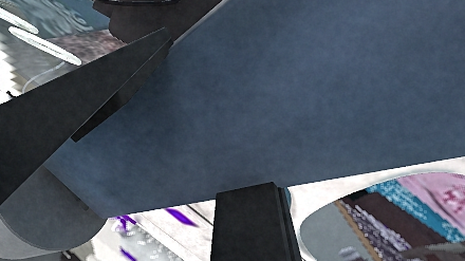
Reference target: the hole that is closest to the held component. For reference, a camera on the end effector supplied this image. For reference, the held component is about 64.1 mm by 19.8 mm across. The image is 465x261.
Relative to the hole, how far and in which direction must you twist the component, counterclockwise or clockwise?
Twist it 7° clockwise.

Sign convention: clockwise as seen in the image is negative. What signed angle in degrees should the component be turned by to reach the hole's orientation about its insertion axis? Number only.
-7

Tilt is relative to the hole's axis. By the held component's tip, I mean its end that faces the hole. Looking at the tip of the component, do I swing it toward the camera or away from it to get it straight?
Toward

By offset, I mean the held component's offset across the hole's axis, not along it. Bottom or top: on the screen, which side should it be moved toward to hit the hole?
top
